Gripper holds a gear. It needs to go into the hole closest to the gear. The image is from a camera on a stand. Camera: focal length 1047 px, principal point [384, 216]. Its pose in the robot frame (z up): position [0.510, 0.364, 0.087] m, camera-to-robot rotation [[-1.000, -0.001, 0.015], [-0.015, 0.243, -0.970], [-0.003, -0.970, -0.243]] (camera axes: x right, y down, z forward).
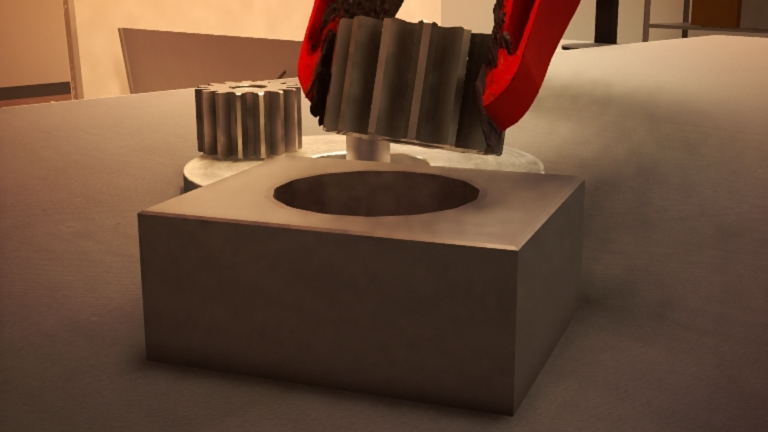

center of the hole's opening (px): [376, 191]
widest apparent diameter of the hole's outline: 205 px
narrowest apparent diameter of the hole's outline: 46 px
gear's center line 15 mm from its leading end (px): [421, 79]
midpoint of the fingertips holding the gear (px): [400, 112]
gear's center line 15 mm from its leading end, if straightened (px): [412, 78]
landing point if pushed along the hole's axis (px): [411, 184]

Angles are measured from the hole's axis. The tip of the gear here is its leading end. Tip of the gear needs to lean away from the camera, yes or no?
Yes

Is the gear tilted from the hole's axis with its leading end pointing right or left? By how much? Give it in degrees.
8 deg left

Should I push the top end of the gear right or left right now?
Left

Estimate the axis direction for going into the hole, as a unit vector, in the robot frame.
[0.00, 0.00, -1.00]

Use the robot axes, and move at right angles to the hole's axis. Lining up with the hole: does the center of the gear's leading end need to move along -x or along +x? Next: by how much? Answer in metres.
0.0081 m +x

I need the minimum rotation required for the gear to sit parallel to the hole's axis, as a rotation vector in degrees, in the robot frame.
[-12, 8, 0]

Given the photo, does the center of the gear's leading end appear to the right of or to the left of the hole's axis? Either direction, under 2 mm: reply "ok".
right

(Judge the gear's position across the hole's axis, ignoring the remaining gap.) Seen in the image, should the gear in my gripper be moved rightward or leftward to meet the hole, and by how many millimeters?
Leftward, 8.2 mm

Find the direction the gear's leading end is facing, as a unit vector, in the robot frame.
[0.14, 0.21, -0.97]

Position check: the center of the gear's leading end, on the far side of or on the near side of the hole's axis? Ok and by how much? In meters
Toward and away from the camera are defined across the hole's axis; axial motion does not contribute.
0.0073 m to the far side
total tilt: 15 deg
